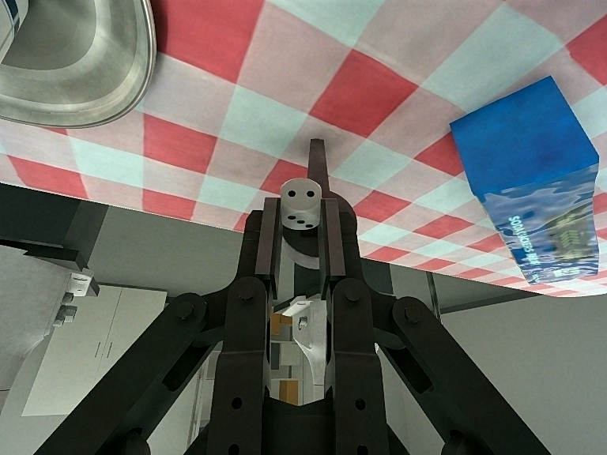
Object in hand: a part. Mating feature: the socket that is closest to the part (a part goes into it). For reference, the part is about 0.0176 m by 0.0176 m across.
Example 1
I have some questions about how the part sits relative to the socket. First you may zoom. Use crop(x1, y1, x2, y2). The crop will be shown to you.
crop(210, 150, 360, 300)
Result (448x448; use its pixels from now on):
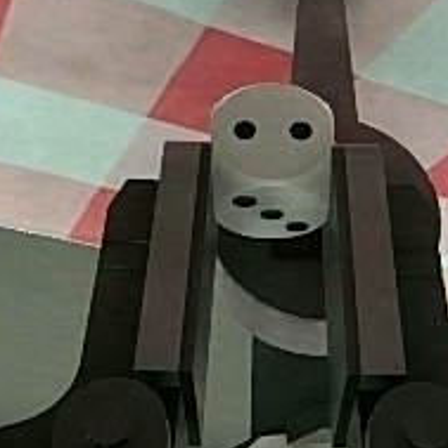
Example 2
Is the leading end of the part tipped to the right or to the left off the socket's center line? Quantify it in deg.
0°
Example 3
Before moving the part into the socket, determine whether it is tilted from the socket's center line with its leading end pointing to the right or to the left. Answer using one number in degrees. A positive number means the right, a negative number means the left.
0
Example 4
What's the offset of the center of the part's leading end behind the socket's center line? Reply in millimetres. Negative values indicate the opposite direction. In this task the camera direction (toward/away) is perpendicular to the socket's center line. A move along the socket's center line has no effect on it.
-3
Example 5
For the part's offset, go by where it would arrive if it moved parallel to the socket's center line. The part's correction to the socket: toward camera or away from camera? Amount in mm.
Away from camera, 3 mm.
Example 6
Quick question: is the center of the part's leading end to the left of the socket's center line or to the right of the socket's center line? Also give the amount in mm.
9 mm left
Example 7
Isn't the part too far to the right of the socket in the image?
No
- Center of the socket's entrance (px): [324, 211]
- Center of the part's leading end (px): [270, 191]
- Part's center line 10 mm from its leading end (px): [271, 158]
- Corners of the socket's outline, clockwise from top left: [271, 164], [375, 167], [379, 261], [269, 258]
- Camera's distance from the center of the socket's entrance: 14.6 cm
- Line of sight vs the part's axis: 29°
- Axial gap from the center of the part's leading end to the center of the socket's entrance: 11 mm
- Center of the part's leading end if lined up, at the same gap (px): [329, 181]
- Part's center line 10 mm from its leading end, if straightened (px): [271, 158]
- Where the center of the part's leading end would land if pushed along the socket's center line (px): [268, 221]
